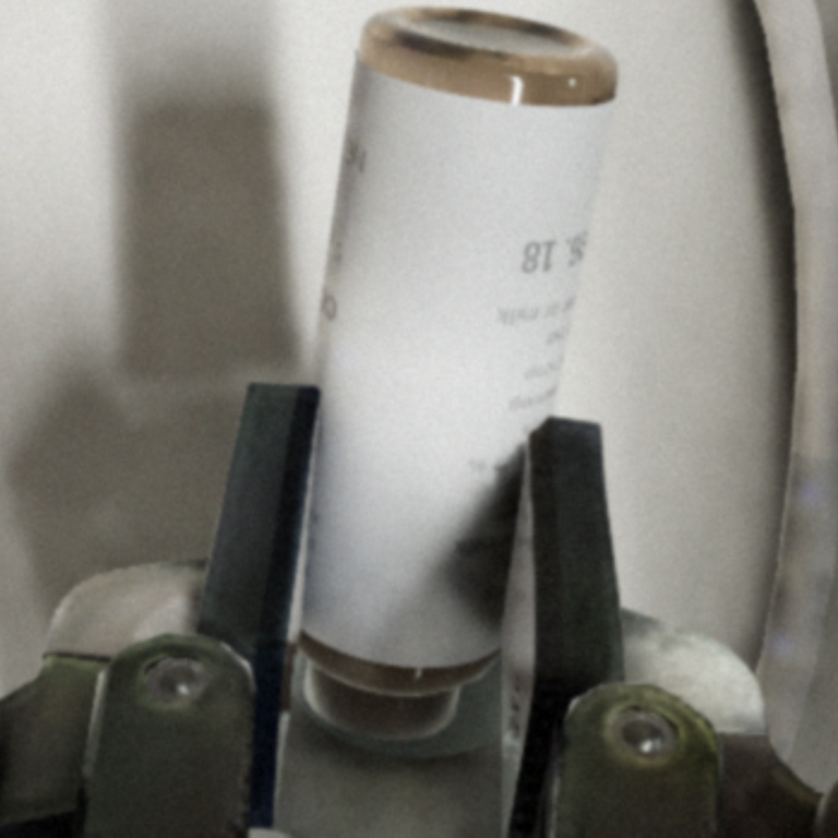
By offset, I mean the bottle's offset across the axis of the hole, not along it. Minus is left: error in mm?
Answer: -2.5 mm

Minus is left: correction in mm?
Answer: 2.5 mm

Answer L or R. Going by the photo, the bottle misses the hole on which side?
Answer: L

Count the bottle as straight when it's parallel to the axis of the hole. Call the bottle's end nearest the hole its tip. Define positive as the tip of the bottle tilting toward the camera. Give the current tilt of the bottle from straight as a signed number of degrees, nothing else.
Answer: 5

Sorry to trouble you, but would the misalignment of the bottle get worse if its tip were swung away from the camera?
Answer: No

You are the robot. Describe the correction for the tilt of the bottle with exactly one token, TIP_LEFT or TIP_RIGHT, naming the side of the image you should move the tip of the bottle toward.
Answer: TIP_RIGHT

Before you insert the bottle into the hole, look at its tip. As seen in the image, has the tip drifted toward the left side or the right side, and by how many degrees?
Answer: The left side, 2 degrees

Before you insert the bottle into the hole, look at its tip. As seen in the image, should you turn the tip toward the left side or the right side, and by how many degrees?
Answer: The right side, 2 degrees

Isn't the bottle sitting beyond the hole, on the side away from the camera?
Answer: No
